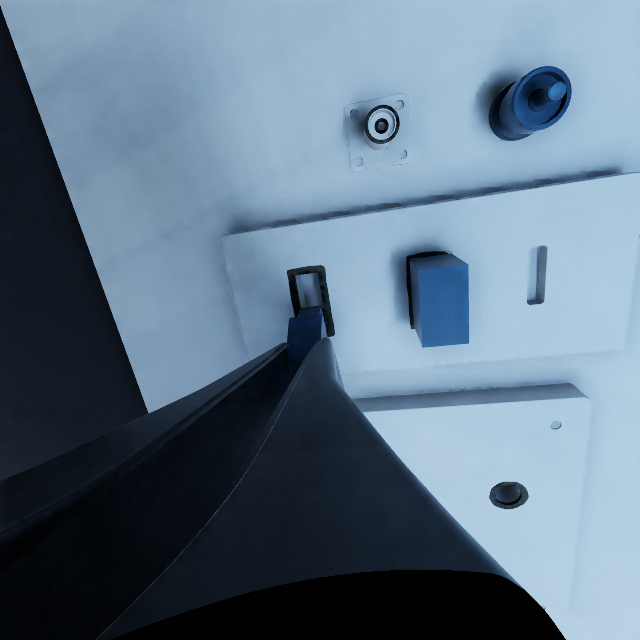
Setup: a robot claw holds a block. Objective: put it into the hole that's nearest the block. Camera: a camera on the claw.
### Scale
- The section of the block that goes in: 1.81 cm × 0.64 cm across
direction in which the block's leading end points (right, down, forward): [0.09, -0.41, 0.91]
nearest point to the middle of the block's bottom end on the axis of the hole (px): (309, 307)
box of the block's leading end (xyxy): [300, 305, 331, 359]
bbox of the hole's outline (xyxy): [294, 272, 327, 333]
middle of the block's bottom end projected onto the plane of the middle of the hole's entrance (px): (317, 329)
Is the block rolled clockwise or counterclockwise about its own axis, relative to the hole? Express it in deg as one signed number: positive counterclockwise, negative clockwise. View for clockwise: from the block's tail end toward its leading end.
+1
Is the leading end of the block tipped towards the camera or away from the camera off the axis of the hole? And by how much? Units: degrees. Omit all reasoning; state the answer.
towards, 4°
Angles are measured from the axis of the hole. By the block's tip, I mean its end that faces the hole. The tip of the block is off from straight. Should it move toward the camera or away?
away
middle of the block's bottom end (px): (316, 333)
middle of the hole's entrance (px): (311, 303)
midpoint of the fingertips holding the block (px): (308, 351)
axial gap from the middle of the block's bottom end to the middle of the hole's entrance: 3.4 mm
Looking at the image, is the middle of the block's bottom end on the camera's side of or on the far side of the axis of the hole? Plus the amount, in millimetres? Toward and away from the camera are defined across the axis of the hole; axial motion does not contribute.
far side, 7.4 mm
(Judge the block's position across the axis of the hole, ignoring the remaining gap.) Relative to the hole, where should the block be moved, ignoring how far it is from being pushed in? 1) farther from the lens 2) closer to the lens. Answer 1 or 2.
2
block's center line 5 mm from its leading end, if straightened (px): (314, 339)
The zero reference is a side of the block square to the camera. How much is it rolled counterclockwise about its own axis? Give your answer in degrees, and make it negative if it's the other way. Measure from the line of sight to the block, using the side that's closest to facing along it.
+22
